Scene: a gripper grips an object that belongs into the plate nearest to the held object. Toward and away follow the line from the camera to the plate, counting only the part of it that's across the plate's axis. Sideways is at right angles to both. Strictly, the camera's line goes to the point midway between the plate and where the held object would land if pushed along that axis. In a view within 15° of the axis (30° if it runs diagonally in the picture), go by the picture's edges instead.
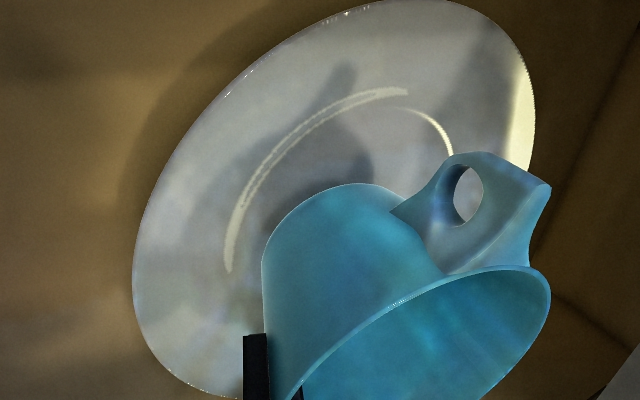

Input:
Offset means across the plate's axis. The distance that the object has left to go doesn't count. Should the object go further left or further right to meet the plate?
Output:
right
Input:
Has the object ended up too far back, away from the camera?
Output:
No
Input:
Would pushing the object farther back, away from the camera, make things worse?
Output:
No
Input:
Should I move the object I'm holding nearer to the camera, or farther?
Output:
I should move it farther.
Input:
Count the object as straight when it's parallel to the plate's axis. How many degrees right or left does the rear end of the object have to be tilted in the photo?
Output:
6.4° right.
